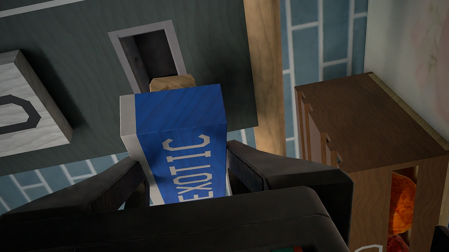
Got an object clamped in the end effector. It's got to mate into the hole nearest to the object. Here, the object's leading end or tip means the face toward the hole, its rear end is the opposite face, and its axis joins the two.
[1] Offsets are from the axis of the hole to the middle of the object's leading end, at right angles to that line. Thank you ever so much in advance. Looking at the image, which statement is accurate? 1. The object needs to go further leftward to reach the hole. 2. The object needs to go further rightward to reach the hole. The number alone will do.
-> 1
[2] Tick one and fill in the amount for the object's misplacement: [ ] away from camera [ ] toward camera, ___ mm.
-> Away from camera, 2.7 mm
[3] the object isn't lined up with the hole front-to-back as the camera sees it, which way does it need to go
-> forward, toward the camera
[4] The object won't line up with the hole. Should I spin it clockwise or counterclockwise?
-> Spin it 7° counterclockwise.
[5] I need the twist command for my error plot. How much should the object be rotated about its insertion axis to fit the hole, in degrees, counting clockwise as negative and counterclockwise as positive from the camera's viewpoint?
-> 7°
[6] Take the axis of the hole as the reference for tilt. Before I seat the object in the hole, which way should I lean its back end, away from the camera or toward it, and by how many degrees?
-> Toward the camera, by 13 degrees.
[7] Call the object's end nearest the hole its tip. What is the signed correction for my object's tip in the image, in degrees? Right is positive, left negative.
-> 3°
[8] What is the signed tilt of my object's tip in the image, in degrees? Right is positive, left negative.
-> -3°
